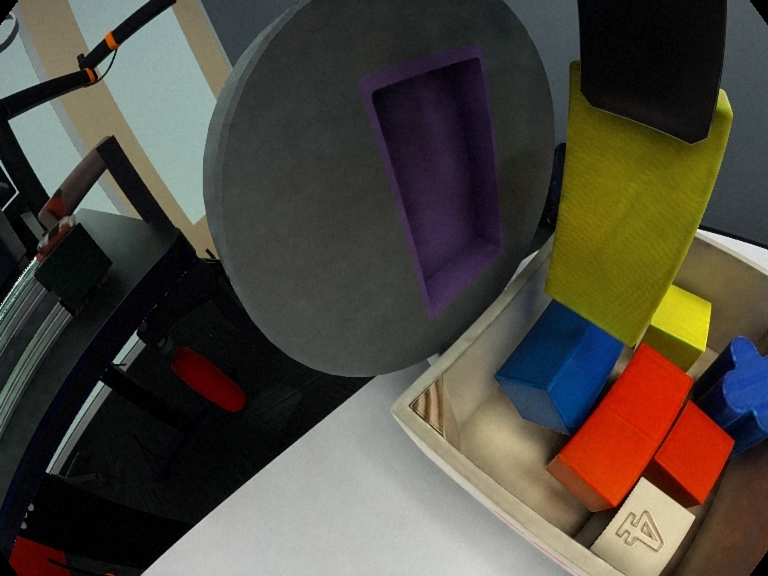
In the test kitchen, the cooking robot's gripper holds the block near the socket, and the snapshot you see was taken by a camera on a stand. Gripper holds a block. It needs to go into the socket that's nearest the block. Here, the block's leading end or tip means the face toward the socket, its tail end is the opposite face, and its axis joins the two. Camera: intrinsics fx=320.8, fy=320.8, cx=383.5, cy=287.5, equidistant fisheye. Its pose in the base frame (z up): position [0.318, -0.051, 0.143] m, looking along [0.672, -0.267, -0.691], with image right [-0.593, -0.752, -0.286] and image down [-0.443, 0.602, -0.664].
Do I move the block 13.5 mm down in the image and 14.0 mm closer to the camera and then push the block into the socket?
No. Tilt the block's tail end 2.9° up in the image, pivoting on its leading end. Twist it 2.6° counterclockwise, as seen from its tail end. Then make that move, and slide it straight in.
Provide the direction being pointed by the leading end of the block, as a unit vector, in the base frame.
[1.00, 0.00, 0.06]
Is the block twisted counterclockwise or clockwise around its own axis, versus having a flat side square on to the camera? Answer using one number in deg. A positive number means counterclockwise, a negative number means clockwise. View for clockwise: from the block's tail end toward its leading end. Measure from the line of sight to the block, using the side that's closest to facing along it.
26.9
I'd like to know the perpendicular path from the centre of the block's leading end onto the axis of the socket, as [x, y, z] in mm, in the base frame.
[0.0, 19.2, -3.1]
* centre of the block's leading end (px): [583, 176]
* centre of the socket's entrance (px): [456, 191]
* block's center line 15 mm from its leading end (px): [639, 201]
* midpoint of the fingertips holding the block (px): [654, 104]
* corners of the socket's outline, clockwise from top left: [369, 91], [479, 56], [500, 250], [431, 311]
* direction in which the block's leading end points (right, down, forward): [-0.61, -0.48, 0.63]
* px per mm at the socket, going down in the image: 3.9
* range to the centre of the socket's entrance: 8.3 cm
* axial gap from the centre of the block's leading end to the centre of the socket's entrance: 25.8 mm
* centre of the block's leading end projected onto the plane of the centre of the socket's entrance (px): [498, 152]
